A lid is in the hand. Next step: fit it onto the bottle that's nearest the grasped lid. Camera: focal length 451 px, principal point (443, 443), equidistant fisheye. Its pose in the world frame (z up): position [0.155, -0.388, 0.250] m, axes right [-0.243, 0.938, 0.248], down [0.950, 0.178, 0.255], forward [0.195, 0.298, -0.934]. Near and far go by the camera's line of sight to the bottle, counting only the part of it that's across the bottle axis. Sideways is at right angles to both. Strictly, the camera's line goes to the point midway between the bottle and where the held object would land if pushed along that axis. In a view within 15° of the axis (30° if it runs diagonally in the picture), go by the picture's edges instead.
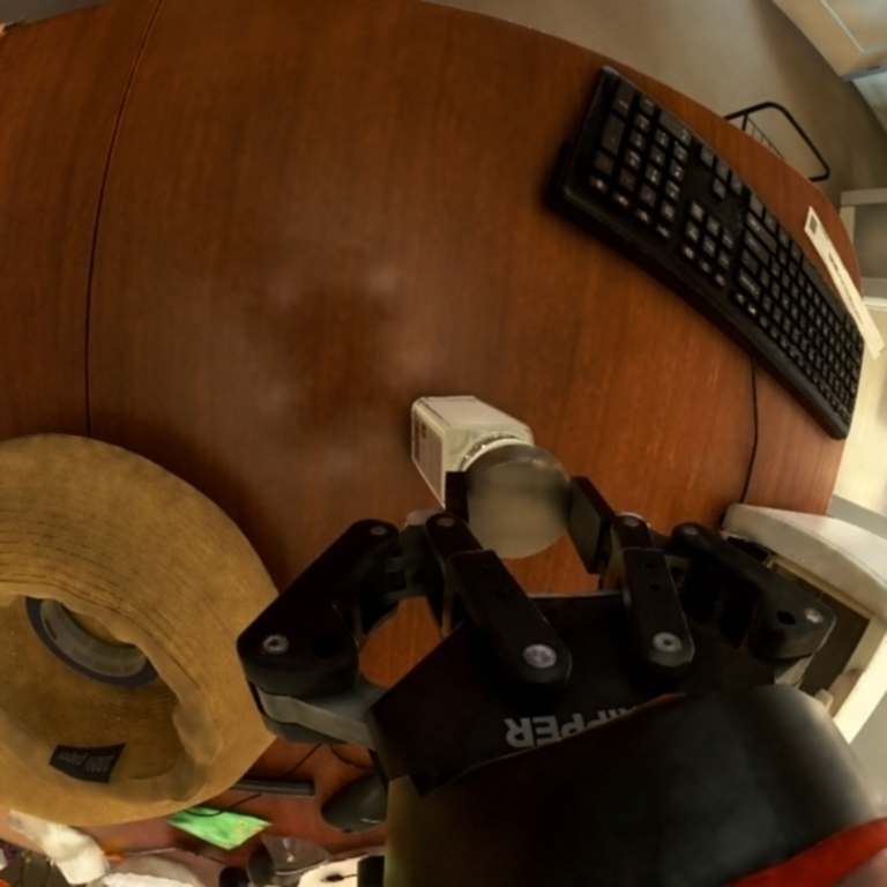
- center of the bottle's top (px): (510, 489)
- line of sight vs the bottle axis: 31°
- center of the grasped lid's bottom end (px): (512, 496)
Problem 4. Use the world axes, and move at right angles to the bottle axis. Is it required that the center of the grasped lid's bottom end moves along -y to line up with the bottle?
no
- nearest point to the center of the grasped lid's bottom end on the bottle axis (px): (516, 495)
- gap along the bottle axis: 6.8 mm
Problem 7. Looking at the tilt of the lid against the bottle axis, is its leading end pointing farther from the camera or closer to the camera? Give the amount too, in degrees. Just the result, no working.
farther, 6°
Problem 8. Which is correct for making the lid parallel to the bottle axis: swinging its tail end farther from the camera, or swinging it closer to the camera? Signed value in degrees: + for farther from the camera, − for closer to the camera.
6
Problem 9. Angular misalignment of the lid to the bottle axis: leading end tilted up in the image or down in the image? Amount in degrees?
up, 14°
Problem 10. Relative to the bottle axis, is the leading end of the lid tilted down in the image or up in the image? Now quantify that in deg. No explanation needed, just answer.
up, 14°
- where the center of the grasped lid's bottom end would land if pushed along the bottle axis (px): (506, 490)
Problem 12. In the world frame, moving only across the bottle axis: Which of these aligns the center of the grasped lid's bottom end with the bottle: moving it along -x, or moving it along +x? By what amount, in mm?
-x, 0.8 mm
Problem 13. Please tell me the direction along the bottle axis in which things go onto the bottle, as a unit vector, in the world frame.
[0.00, 0.00, -1.00]
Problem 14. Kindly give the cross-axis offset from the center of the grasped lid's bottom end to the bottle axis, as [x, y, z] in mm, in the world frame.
[-0.8, 1.5, 0.0]
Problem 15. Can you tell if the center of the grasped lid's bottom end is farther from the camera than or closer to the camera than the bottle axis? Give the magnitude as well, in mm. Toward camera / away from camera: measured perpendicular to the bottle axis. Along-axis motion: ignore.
closer, 0.9 mm
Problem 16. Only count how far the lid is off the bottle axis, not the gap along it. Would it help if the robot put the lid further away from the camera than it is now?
Yes
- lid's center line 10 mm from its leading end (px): (517, 509)
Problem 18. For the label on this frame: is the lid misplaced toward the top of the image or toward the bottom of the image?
Bottom
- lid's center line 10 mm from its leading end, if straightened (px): (523, 506)
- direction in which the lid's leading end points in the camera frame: [-0.01, -0.36, 0.93]
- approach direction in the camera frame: [-0.25, -0.26, 0.93]
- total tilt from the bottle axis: 15°
